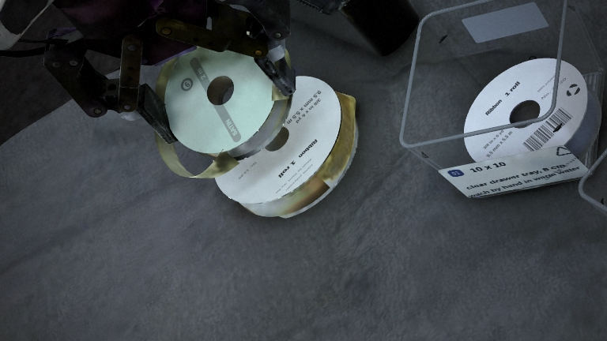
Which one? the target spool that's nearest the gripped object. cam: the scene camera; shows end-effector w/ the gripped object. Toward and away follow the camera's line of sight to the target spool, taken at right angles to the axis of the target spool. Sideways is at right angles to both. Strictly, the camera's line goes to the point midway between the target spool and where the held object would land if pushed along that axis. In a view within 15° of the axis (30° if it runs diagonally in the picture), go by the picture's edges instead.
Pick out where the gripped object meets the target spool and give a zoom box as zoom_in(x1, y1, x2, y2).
zoom_in(120, 40, 400, 320)
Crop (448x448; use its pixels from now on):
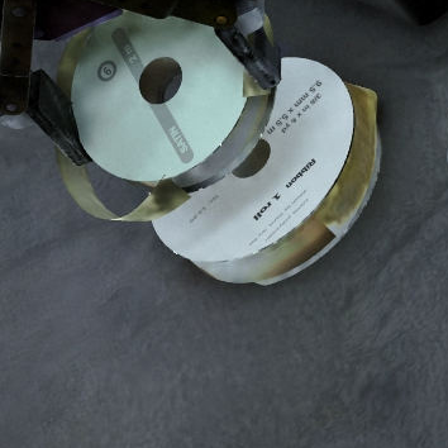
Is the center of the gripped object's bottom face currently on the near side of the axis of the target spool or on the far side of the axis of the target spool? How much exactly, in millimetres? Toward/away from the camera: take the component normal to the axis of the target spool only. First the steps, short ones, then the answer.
Lower end at x=186, y=95, target spool at x=248, y=157
Gap along the axis ≈ 45.9 mm
Pushed straight on, it lands at x=247, y=159
Its miss has a component of 0.1 px to the near side
Scale that way ≈ 1.59 px/mm
Offset = 0.1 / 1.59 = 0.1 mm
=> 0.1 mm to the near side
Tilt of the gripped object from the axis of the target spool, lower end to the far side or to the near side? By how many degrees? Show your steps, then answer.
If it were straight, the gripped object would be seen about 51° from end-on
It's seen about 36° from end-on
Its upper end leans 51 - 36 = 15° to the near side, so its lower end points to the far side
=> 15° to the far side
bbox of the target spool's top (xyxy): [148, 57, 352, 260]
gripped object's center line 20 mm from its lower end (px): x=159, y=80
